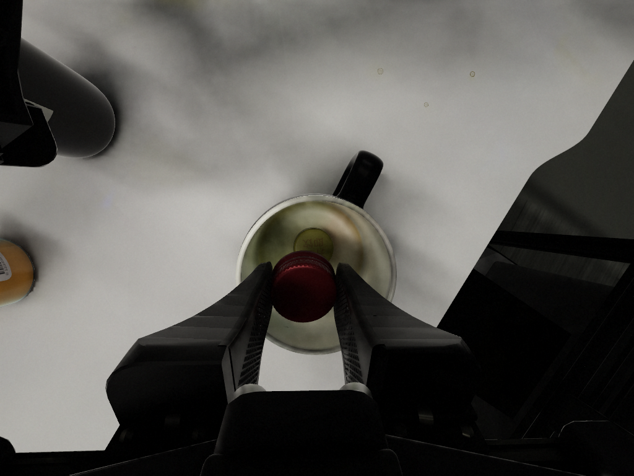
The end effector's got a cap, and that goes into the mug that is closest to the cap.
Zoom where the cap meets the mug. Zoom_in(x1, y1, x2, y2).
zoom_in(130, 106, 500, 476)
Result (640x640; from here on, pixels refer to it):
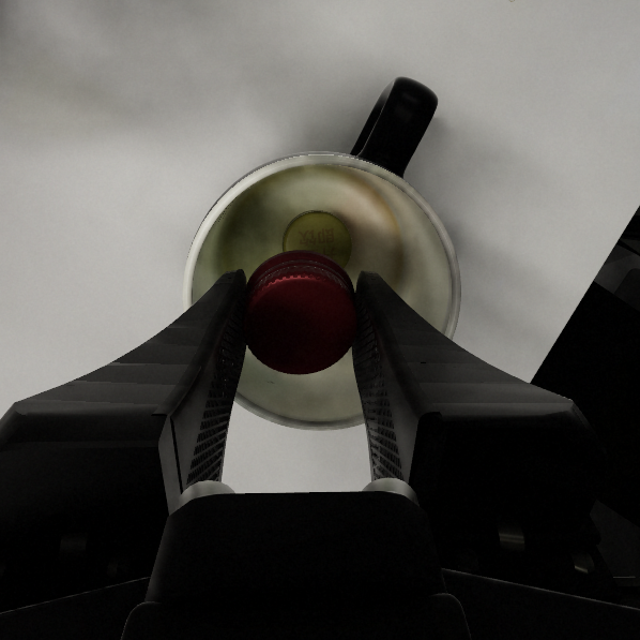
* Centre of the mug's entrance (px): [324, 296]
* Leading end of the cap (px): [299, 301]
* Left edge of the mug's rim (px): [190, 298]
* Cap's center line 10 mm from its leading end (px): [300, 320]
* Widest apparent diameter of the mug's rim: 264 px
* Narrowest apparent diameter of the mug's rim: 258 px
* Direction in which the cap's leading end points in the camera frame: [-0.06, -0.32, 0.95]
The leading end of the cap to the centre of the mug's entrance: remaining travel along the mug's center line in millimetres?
Unclear when looking along the axis: probably 3 to 17 mm. A side view would help.
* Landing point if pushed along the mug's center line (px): [299, 297]
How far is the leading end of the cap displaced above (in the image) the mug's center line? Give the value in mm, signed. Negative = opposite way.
-0.1
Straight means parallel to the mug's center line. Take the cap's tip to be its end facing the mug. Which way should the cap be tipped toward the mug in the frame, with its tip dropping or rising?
dropping
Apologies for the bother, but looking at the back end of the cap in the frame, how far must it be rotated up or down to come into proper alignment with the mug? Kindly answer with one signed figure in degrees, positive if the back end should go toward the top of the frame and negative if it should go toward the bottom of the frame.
+14°
